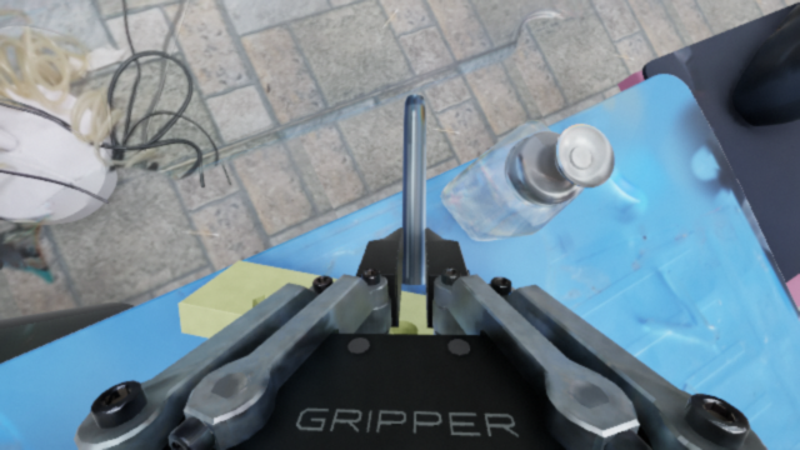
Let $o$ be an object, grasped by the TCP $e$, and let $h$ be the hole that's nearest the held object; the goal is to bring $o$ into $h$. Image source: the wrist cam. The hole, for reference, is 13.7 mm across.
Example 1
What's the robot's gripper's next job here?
Swing the object's back end 10 degrees right and 22 degrees toward the camera, pivoting on its leading end. Then slide it straight in.
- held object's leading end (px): (413, 283)
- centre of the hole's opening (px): (404, 329)
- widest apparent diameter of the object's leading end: 24 px
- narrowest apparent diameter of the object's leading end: 3 px
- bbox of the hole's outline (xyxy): [391, 320, 418, 338]
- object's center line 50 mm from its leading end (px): (414, 179)
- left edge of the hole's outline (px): (391, 326)
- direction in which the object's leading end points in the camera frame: [-0.01, 1.00, -0.05]
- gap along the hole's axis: 27.2 mm
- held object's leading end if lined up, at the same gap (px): (413, 283)
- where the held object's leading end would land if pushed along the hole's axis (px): (405, 329)
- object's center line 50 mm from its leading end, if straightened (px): (432, 181)
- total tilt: 24 degrees
